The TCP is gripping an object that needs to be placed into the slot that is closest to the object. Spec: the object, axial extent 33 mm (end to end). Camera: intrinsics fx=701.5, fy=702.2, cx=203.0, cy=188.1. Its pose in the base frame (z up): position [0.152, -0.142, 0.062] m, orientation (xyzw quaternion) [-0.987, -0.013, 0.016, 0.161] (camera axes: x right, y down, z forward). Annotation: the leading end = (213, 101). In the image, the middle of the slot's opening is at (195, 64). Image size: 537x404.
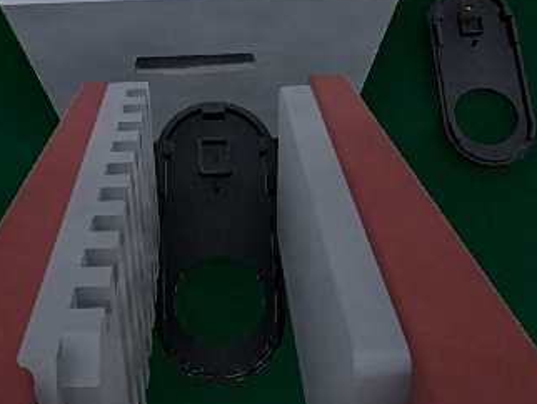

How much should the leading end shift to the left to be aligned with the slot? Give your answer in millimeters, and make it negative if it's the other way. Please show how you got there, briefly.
Leading end at (213, 101), slot at (195, 64)
Gap along the axis ≈ 6.8 mm
Pushed straight in, it lands at (211, 51)
Its miss has a component of 16.4 px to the right
Scale that way ≈ 7.94 px/mm
Offset = 16.4 / 7.94 = 2.1 mm
So: 2.1

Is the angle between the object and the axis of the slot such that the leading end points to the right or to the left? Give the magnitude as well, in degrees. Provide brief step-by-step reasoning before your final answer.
Leading end at (213, 101)
30 mm back along its center line: (221, 356)
If it were straight, that would be at (222, 356)
The difference has a component of 1.2 px to the left
At about 9.35 px/mm, that's 1.2 / 9.35 = 0.1 mm
Its rear end leans asin(0.1 / 30) = 0° that way
So: 0 deg

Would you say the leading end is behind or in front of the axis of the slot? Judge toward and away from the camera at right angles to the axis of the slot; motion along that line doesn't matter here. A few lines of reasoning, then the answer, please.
Leading end at (213, 101), slot at (195, 64)
Gap along the axis ≈ 6.8 mm
Pushed straight in, it lands at (211, 51)
Its miss has a component of 13.4 px toward the viewer
Scale that way ≈ 3.94 px/mm
Offset = 13.4 / 3.94 = 3.4 mm
So: in front

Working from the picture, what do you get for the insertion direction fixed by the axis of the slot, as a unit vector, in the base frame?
[-0.06, 1.00, 0.00]

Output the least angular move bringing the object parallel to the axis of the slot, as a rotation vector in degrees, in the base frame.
[0, 0, 0]

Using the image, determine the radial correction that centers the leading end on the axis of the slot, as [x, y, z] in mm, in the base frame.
[-2.1, -0.1, -3.4]

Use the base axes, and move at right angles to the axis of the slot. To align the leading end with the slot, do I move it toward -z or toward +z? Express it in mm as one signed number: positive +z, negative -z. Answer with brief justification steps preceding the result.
Move to the right ≈ -2.1 mm, along [1.00, 0.06, -0.01]
Move away from the viewer ≈ 3.4 mm, along [-0.01, 0.00, -1.00]
z: -2.1 × -0.01 + 3.4 × -1.0 = -3.4 mm
So: -3.4

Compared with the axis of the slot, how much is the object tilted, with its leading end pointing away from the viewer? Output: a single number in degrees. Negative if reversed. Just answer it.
0

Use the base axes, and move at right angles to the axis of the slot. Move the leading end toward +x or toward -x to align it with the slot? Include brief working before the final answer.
Move to the right ≈ -2.1 mm, along [1.00, 0.06, -0.01]
Move away from the viewer ≈ 3.4 mm, along [-0.01, 0.00, -1.00]
x: -2.1 × 1.0 + 3.4 × -0.01 = -2.1 mm
So: -x
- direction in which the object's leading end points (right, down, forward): [-0.02, -0.95, 0.31]
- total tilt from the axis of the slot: 0 deg
